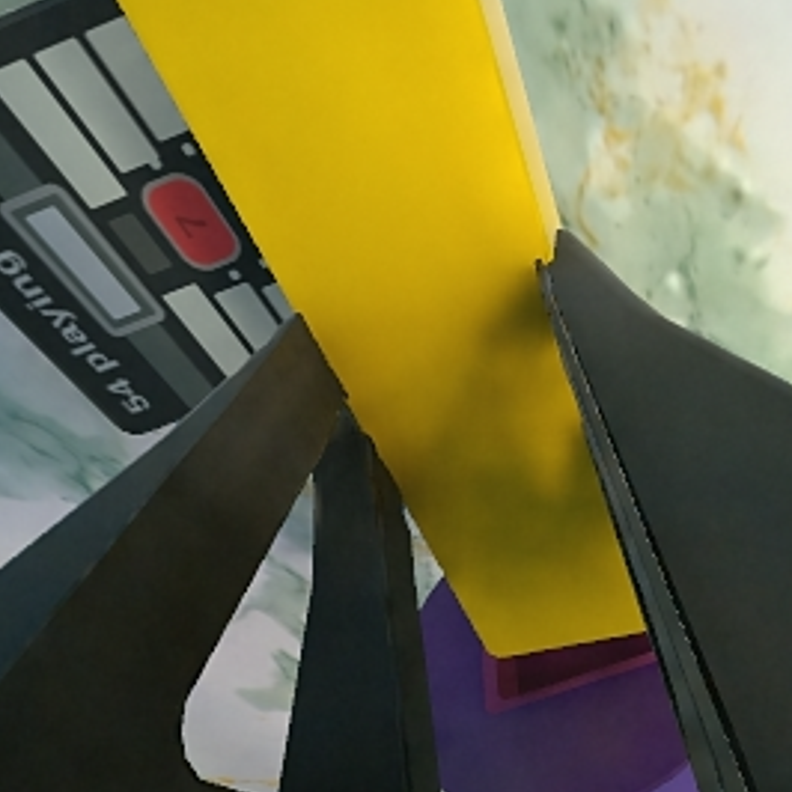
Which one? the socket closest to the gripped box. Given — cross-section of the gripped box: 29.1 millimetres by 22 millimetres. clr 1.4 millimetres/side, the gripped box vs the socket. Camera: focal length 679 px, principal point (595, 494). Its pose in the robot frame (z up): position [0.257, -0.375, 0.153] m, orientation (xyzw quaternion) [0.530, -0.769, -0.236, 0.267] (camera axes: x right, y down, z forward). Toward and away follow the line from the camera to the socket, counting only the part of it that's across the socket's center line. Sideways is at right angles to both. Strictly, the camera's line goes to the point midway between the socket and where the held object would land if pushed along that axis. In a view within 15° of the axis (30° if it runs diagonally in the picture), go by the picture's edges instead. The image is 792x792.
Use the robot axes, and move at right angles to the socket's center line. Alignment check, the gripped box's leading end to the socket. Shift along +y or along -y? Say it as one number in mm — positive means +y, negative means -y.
4.3

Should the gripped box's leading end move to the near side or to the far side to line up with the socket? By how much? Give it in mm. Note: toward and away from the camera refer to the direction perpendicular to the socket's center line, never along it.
Far side, 6.4 mm

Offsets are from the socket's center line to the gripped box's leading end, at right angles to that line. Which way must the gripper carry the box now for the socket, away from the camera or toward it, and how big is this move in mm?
Away from the camera, 6.4 mm.

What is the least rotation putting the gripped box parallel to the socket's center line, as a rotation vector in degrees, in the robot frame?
[0, -2, 4]

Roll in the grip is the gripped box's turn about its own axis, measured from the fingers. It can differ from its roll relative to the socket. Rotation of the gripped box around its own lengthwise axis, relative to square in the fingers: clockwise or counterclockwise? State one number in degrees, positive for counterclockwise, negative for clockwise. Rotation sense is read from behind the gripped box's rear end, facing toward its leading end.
-5

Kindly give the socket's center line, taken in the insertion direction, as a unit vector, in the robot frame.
[-1.00, 0.00, 0.00]

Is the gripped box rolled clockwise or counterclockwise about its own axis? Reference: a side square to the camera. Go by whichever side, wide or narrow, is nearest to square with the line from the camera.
Clockwise

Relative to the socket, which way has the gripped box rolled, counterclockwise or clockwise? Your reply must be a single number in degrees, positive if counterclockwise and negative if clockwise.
-7

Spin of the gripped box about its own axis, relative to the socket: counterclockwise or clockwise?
Clockwise

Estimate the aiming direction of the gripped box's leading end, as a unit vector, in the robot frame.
[-1.00, 0.07, 0.03]

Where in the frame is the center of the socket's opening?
(569, 623)

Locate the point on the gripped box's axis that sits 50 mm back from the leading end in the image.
(477, 359)

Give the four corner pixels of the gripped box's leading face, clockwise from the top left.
(499, 568), (644, 539), (657, 633), (491, 663)

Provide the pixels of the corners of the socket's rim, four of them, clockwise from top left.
(491, 601), (632, 553), (660, 649), (498, 702)

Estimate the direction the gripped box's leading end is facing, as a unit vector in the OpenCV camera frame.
[0.23, 0.73, 0.64]

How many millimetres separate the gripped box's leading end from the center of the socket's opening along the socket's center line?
13.4 mm

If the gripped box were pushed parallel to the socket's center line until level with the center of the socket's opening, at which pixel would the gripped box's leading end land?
(593, 638)

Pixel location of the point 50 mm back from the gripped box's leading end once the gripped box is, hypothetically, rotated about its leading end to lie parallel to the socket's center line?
(450, 374)
